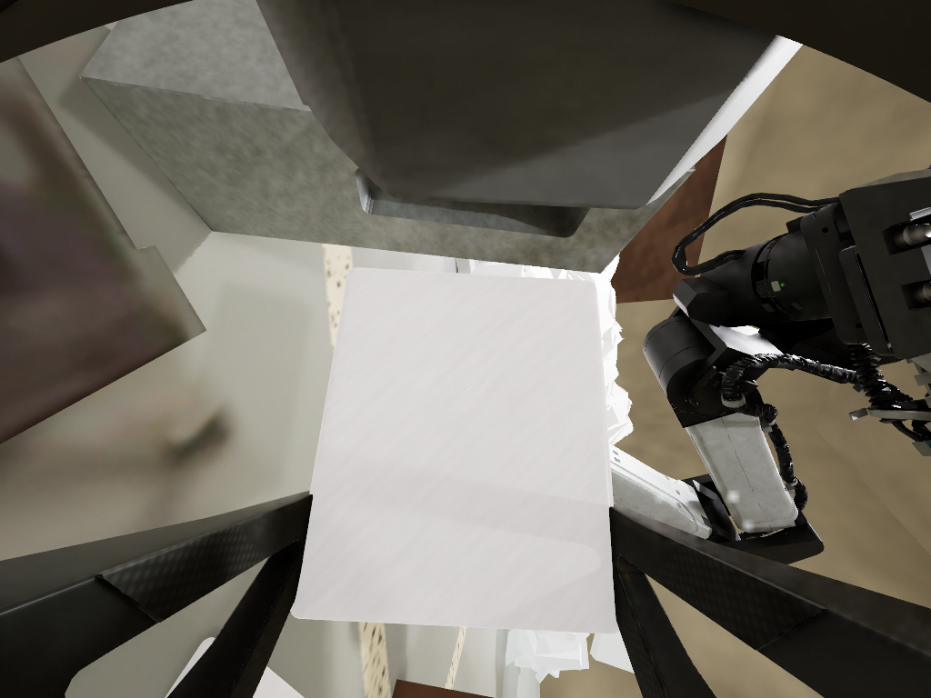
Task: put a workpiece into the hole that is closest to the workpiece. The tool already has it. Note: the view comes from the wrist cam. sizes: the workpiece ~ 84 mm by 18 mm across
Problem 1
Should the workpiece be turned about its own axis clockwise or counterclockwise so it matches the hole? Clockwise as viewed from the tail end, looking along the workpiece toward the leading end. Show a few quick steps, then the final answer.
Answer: Across its leading end, its midline runs from (355, 277) to (588, 289)
Matched to the hole, that would run from (352, 270) to (583, 295)
So it's rolled about 6° counterclockwise
Final answer: clockwise
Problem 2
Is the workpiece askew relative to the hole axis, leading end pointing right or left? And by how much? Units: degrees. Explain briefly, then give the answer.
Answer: Leading end at (472, 283)
50 mm back along its center line: (465, 427)
If it were straight, that would be at (468, 426)
The difference has a component of 2.9 px left
At about 3.25 px/mm, that's 2.9 / 3.25 = 0.9 mm
Its tail end leans asin(0.9 / 50) = 1° that way, so its leading end points right
Final answer: right, 1°
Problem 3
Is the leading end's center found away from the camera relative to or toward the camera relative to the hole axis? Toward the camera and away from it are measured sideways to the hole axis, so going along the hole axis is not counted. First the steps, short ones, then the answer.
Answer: Leading end at (472, 283), hole at (474, 206)
Gap along the axis ≈ 33.2 mm
Pushed straight in, it lands at (474, 211)
Its miss has a component of 4.2 px away from the camera
Scale that way ≈ 1.95 px/mm
Offset = 4.2 / 1.95 = 2.2 mm
Final answer: away
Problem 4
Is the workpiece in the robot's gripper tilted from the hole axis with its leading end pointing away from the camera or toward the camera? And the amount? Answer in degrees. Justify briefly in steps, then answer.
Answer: If it were straight, the workpiece would be seen about 58° from end-on
It's seen about 62° from end-on
Its tail end leans 62 - 58 = 4° away from the camera, so its leading end points toward the camera
Final answer: toward, 4°
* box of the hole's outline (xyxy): [353, 166, 596, 238]
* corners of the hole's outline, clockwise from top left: (353, 166), (596, 199), (571, 238), (363, 213)
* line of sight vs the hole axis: 45°
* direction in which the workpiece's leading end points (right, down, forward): [0.05, -0.96, 0.29]
